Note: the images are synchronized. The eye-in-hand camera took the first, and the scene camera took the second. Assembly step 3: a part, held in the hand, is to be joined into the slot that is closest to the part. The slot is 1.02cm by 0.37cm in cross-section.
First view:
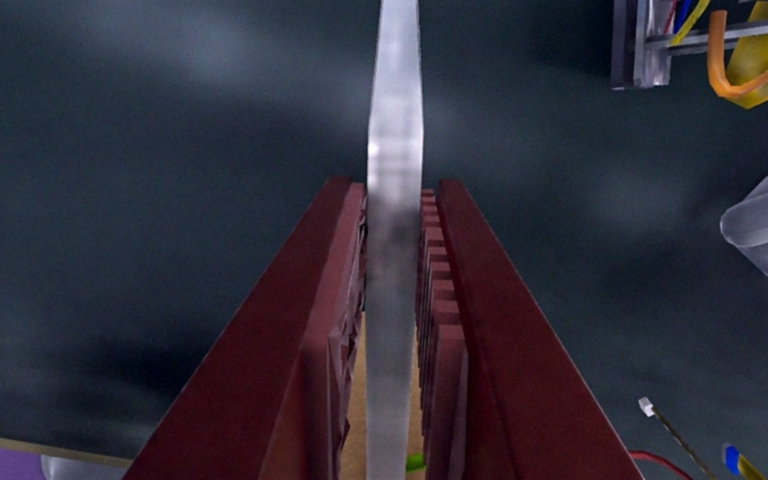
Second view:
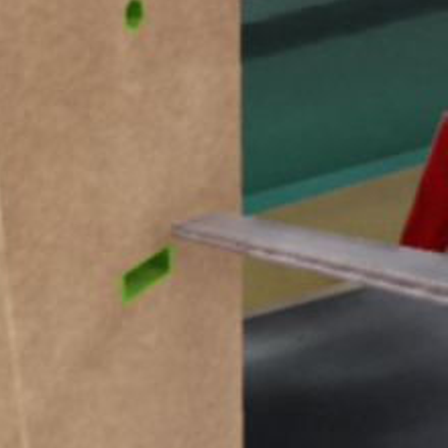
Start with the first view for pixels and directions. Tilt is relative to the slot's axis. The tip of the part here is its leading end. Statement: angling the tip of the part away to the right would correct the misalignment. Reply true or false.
true
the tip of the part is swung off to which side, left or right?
left
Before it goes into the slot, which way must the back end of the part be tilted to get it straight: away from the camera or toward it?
The back end must be tilted 2° away from the camera.
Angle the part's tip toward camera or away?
toward
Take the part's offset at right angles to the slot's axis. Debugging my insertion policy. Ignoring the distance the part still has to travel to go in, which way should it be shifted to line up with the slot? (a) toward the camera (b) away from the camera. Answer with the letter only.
b
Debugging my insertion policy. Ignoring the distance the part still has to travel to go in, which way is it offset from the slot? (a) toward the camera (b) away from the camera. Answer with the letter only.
a
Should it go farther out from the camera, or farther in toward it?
Farther out from the camera, 5.9 mm.
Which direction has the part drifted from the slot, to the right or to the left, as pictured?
It has drifted to the left.
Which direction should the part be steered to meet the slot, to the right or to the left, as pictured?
It should be steered to the right.
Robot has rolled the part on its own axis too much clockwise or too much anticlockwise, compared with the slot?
clockwise
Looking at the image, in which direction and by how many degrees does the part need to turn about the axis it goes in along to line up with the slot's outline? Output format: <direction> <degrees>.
counterclockwise 9
